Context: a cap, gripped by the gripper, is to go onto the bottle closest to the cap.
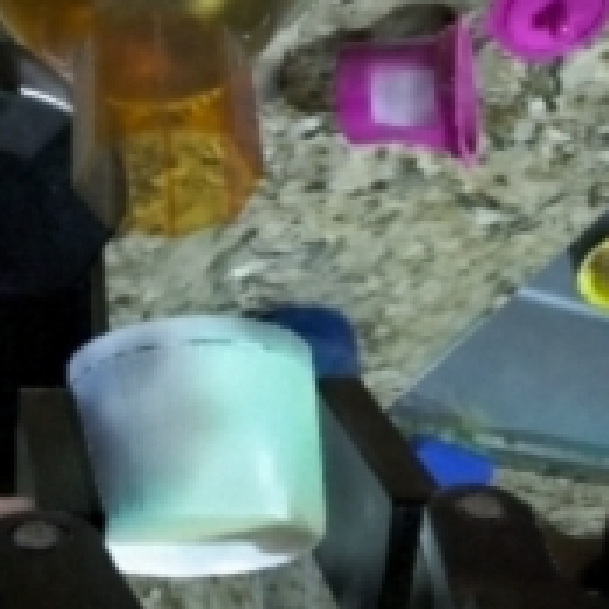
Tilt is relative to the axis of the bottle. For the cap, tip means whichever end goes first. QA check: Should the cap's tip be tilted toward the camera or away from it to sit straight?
The tip should be tilted 8° away from the camera.
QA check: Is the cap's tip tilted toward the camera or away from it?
The tip is tilted 8° toward the camera.
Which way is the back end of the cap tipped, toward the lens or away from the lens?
Away from the lens
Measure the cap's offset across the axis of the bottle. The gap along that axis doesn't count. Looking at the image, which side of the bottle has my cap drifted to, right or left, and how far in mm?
Right, 1.5 mm
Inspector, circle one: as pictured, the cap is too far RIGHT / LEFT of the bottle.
Right
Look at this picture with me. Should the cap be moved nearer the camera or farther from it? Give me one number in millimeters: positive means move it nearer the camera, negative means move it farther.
+3.8 mm
